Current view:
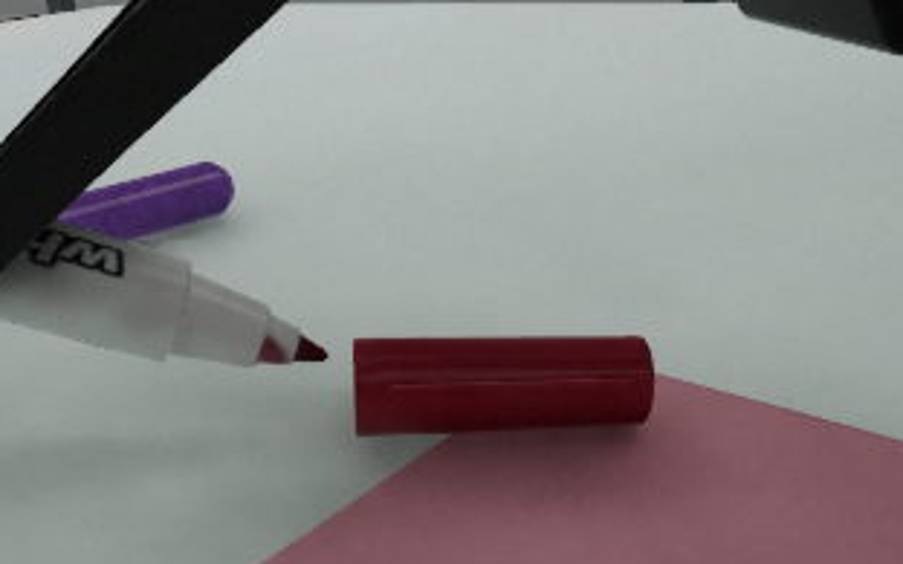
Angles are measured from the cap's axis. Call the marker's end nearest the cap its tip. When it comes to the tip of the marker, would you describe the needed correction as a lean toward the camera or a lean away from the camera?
Toward

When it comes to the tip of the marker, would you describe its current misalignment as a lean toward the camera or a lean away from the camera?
Away

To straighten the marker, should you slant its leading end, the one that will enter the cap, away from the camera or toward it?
toward

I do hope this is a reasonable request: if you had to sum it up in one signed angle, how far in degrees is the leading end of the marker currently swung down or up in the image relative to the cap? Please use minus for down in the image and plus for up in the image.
-17°

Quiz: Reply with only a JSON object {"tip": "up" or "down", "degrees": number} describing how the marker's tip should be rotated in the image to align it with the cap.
{"tip": "up", "degrees": 17}

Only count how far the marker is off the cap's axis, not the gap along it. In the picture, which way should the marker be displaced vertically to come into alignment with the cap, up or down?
Down

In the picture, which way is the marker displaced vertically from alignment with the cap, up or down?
Up

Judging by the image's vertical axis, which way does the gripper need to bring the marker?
Down
